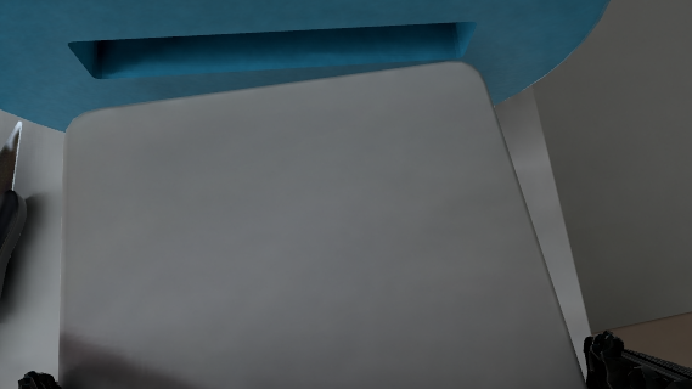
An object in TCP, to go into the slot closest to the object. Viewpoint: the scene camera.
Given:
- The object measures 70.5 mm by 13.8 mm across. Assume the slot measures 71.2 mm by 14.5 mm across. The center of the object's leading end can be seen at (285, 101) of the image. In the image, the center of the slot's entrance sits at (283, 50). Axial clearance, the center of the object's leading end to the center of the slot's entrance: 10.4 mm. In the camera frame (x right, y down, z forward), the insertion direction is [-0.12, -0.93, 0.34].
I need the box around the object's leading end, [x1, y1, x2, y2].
[70, 55, 471, 147]

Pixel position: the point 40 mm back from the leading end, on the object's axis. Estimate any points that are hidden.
(321, 324)

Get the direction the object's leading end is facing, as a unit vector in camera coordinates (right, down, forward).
[-0.22, -0.87, 0.44]

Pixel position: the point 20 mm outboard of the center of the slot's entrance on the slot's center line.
(289, 152)

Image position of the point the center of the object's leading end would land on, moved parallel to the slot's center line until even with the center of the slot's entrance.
(282, 50)

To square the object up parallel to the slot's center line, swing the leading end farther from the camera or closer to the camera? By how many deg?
Closer, 8°

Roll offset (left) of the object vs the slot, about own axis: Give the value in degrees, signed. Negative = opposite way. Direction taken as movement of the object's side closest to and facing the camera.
0

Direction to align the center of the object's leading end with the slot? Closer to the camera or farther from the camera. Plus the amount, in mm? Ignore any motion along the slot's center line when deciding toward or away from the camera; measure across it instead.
Farther, 0.3 mm

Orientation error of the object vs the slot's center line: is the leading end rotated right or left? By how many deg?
Left, 5°

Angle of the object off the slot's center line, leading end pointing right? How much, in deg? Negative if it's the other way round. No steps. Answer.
-5
